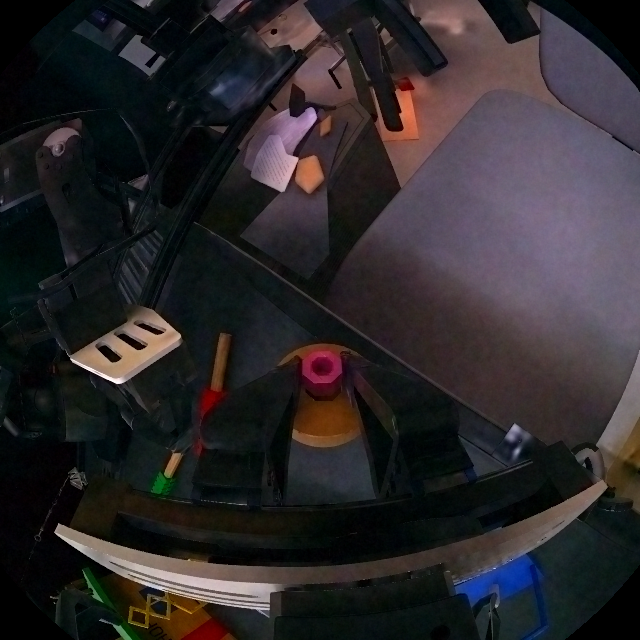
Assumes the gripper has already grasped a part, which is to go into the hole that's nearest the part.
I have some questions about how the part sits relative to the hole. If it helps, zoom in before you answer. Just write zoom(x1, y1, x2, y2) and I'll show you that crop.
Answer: zoom(280, 330, 380, 430)
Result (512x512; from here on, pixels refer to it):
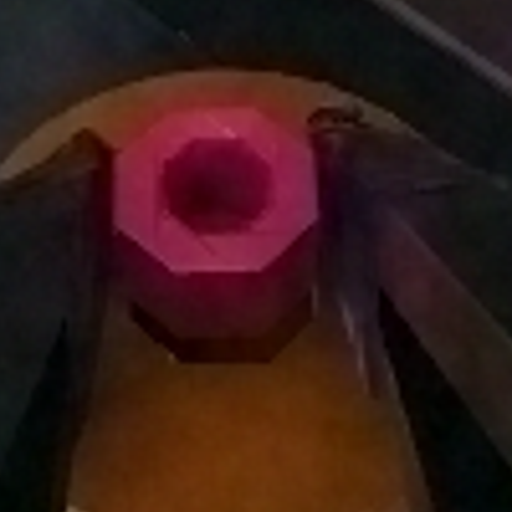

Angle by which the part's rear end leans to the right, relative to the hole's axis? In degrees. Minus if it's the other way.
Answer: 0

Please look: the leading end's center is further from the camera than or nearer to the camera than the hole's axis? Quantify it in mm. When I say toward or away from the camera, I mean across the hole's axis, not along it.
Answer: 1.8 mm nearer

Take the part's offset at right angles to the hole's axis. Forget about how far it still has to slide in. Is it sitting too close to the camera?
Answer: Yes

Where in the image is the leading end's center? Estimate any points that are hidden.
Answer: (218, 257)

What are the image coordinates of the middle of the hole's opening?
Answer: (223, 283)

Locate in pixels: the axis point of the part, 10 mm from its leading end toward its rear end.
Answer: (216, 203)

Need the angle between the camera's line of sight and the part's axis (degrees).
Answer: 33

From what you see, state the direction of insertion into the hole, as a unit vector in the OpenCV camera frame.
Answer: [0.02, 0.71, 0.70]

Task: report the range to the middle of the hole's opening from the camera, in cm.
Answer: 16.0 cm

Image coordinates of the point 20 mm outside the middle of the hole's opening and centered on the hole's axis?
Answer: (220, 178)

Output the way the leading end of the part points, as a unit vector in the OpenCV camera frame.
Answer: [0.02, 0.71, 0.70]

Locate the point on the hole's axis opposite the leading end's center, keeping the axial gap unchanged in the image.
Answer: (222, 243)

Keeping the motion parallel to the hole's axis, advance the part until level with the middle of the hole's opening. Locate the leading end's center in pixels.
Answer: (219, 297)

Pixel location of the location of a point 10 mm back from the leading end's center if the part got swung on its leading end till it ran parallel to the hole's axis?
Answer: (216, 203)
